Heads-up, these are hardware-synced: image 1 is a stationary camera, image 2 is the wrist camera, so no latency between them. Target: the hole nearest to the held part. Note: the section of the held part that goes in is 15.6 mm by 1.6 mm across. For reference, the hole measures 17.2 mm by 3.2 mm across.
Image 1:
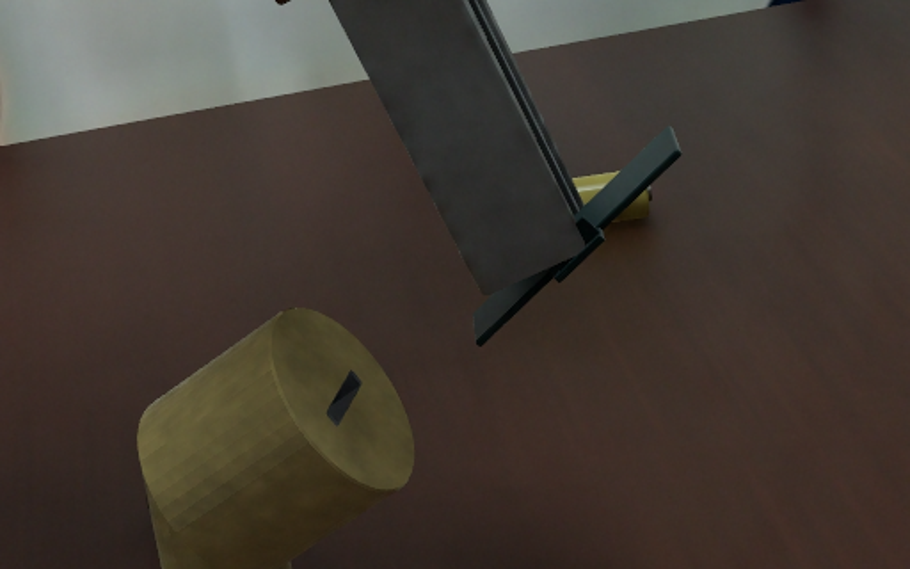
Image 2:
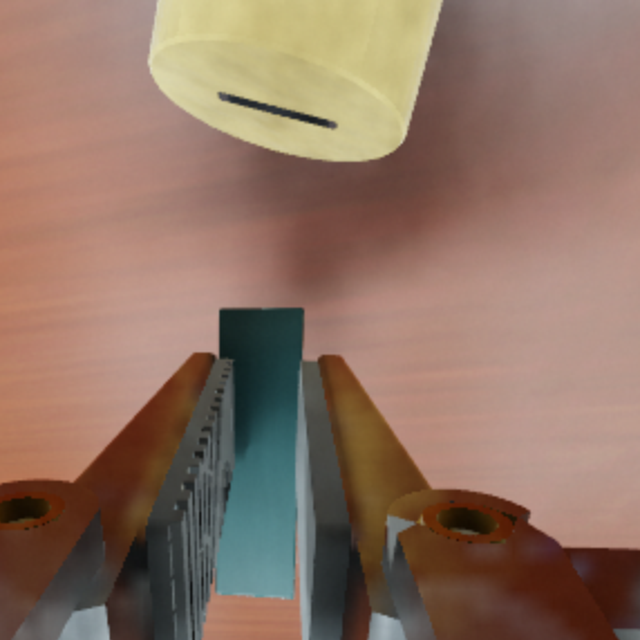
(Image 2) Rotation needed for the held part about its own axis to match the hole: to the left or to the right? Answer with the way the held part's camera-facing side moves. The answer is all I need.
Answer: Right
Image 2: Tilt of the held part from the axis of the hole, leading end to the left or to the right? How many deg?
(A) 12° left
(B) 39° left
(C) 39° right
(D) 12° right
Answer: A
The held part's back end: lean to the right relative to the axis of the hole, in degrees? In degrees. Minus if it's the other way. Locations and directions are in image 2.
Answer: 12
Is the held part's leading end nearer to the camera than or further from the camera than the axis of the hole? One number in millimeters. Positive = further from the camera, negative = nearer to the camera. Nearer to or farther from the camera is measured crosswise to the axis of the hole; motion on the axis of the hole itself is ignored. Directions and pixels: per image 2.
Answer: 4
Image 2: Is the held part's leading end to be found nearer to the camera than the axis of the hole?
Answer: No
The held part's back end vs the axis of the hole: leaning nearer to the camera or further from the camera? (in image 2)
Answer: Nearer
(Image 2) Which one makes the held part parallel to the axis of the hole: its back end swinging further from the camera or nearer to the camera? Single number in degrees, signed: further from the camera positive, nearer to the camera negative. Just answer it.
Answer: 8
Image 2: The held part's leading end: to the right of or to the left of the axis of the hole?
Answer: Right
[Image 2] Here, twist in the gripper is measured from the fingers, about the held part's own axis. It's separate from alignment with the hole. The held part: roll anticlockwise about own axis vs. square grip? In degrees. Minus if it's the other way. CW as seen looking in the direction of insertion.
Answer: 8
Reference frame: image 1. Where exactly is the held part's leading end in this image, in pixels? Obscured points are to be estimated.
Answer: x=475, y=330
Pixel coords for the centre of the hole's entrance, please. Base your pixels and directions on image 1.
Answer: x=344, y=397
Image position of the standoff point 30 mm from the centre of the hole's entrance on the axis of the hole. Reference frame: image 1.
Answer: x=459, y=319
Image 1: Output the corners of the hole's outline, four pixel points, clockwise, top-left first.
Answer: x=350, y=372, x=360, y=384, x=338, y=423, x=327, y=411
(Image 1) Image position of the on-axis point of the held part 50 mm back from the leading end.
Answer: x=662, y=152
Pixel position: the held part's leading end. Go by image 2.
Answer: x=261, y=308
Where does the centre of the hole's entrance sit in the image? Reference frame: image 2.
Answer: x=277, y=110
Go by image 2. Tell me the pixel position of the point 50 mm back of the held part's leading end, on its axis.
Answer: x=254, y=578
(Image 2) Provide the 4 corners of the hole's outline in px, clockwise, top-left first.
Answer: x=224, y=93, x=329, y=120, x=328, y=128, x=226, y=101
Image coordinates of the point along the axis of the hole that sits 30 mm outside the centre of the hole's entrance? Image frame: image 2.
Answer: x=235, y=305
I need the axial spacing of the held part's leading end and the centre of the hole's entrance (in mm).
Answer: 29 mm
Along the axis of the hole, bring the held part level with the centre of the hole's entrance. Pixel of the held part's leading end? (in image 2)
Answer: x=302, y=128
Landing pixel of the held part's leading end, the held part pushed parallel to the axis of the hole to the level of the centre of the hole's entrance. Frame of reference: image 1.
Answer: x=364, y=405
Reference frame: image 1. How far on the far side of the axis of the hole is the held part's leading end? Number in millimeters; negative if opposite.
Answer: 5
